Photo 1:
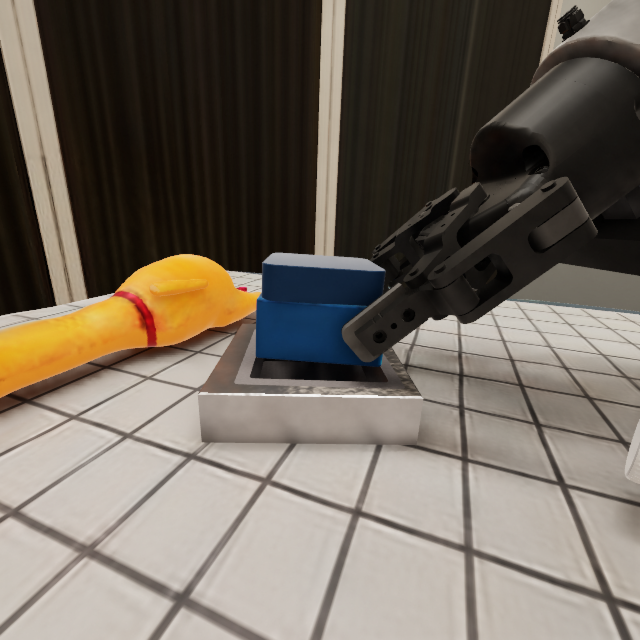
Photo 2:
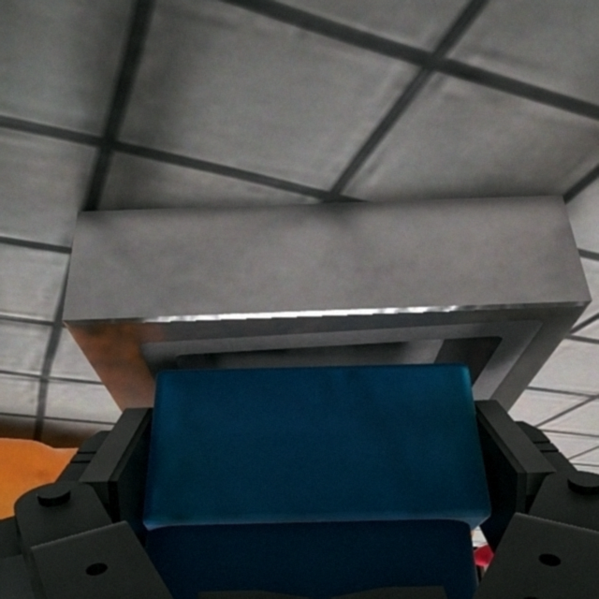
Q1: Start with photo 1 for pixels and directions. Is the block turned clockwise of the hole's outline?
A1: Yes.

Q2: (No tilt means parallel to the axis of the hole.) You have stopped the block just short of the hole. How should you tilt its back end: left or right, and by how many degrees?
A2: Left, 2°

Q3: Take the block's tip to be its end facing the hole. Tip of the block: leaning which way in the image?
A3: Left

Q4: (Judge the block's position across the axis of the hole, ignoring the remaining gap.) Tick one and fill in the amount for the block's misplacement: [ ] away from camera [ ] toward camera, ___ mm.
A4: Away from camera, 6.7 mm
